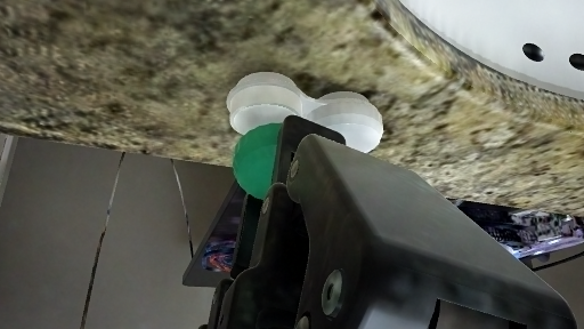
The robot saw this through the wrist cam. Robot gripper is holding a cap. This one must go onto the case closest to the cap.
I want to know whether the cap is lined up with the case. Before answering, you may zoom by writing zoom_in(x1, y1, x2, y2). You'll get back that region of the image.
zoom_in(190, 30, 380, 220)
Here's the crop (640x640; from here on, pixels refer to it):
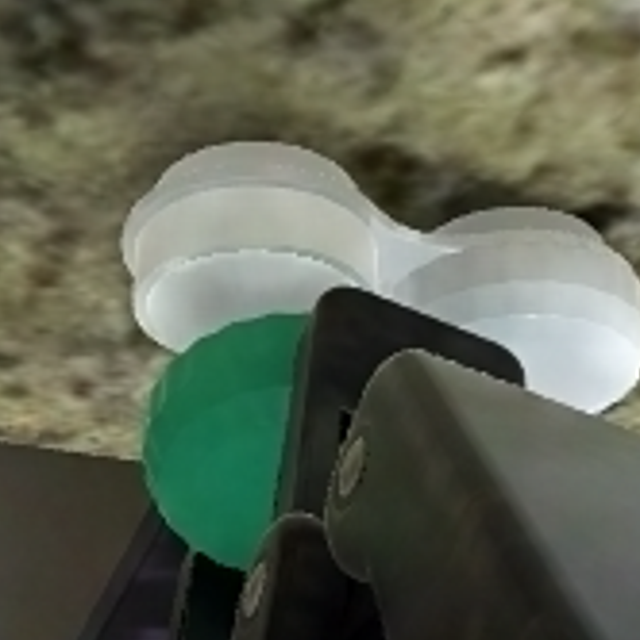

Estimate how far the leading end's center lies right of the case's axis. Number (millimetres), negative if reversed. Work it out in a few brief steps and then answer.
Leading end at (298, 425), case at (256, 311)
Gap along the axis ≈ 15.7 mm
Pushed straight on, it lands at (297, 296)
Its miss has a component of 41.5 px right
Scale that way ≈ 9.19 px/mm
Offset = 41.5 / 9.19 = 4.5 mm
So: +4.5

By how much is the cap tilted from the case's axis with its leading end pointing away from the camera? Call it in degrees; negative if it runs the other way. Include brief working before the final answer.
If it were straight, the cap would be seen about 63° from end-on
It's seen about 45° from end-on
Its rear end leans 63 - 45 = 18° closer to the camera, so its leading end points farther from the camera
So: +18

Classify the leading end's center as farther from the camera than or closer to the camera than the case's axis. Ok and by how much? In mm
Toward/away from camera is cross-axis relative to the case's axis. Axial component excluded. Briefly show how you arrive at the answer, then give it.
Leading end at (298, 425), case at (256, 311)
Gap along the axis ≈ 15.7 mm
Pushed straight on, it lands at (297, 296)
Its miss has a component of 15.0 px closer to the camera
Scale that way ≈ 4.72 px/mm
Offset = 15.0 / 4.72 = 3.2 mm
So: closer, 3.2 mm

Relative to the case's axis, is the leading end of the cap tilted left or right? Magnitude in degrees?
left, 1°

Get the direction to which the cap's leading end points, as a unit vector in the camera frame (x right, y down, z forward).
[-0.04, -0.72, 0.70]

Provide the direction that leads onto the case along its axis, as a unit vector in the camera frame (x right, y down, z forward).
[-0.02, -0.90, 0.43]

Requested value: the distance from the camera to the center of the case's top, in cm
17.5 cm
